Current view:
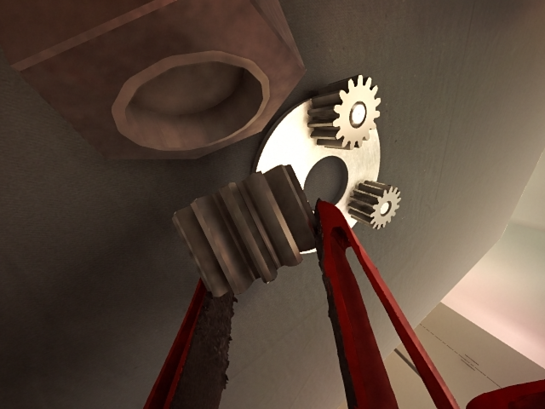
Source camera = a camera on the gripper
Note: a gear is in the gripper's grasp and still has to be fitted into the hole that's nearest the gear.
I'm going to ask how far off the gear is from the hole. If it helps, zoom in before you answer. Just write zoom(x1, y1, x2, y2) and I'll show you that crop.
zoom(40, 40, 380, 380)
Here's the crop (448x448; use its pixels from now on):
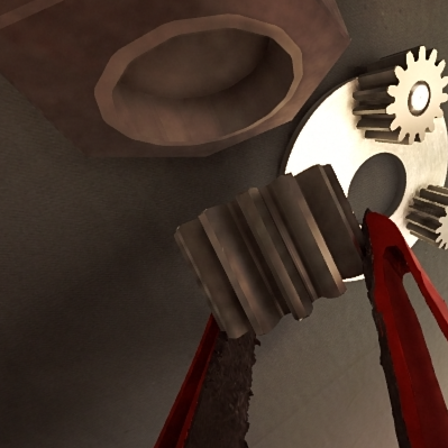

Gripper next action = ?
Swing the gear's tail end 3° to the left, pivoting on its leading end. Then slide it straight in.

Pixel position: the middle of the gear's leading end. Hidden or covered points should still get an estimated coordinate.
(257, 199)

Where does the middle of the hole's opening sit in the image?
(216, 101)

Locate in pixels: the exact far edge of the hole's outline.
(230, 134)

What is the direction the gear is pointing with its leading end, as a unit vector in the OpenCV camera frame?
[-0.42, -0.90, -0.04]

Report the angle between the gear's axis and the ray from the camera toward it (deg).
84°

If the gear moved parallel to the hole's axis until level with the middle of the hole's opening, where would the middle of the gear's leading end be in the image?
(216, 101)
